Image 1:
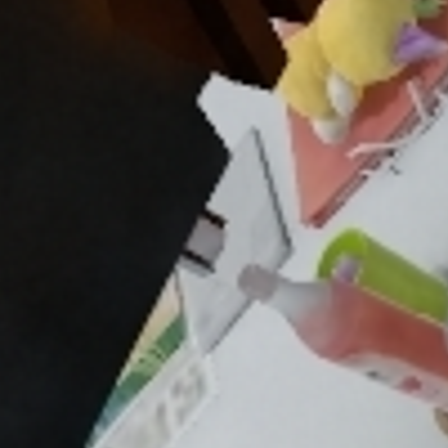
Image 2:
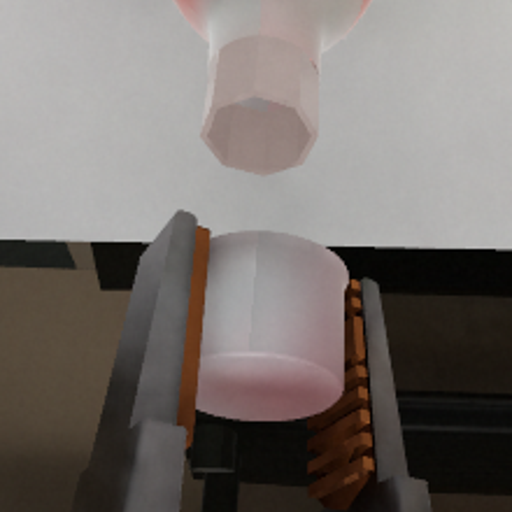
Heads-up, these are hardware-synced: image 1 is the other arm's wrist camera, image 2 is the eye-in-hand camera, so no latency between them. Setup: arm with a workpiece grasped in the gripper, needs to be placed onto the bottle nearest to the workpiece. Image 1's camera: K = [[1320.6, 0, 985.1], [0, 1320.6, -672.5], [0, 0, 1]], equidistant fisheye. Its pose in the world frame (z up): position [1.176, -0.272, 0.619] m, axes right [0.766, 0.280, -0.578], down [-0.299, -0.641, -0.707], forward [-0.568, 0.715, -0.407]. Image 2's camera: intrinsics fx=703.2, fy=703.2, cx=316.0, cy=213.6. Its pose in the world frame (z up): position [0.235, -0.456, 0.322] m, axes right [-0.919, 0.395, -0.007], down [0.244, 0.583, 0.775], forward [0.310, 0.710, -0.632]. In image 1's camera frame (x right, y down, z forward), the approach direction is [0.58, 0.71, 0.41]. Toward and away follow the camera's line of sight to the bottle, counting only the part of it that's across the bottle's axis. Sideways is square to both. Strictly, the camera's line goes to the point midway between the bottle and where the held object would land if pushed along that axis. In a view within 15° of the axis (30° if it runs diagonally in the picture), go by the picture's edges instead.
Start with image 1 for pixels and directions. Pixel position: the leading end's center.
(212, 247)
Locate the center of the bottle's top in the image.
(246, 276)
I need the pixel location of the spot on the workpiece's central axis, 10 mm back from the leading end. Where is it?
(200, 240)
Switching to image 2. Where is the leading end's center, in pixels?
(264, 278)
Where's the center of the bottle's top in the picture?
(259, 136)
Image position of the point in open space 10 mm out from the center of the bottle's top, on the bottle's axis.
(256, 172)
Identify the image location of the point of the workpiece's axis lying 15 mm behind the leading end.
(259, 352)
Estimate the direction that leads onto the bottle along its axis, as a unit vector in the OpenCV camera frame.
[0.01, -0.77, 0.63]
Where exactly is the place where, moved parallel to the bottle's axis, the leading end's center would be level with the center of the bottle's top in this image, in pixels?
(272, 160)
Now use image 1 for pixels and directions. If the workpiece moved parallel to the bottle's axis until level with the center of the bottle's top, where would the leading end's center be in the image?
(251, 267)
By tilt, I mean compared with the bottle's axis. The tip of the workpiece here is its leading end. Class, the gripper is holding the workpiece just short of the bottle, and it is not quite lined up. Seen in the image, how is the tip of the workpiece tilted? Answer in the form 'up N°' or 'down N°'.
down 3°
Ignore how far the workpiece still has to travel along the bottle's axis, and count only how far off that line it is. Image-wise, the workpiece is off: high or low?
High
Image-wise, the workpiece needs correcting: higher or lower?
Lower
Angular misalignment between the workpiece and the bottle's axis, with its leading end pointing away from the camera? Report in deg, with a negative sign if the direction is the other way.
2
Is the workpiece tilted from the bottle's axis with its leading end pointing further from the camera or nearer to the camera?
Further
